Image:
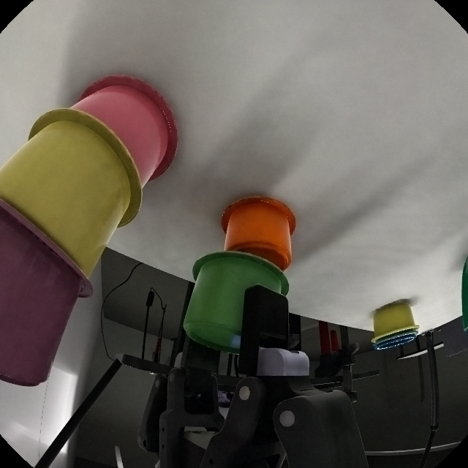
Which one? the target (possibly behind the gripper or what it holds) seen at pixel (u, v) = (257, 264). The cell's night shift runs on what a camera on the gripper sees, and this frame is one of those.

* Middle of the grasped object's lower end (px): (240, 281)
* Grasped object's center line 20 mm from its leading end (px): (232, 313)
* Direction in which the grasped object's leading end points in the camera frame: [0.21, -0.70, 0.69]
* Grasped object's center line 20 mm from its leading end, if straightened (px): (237, 315)
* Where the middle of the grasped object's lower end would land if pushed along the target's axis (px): (241, 263)
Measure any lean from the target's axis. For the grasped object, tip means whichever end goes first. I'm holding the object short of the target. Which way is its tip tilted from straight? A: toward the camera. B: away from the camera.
B
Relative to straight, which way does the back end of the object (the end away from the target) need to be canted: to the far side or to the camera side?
Far side
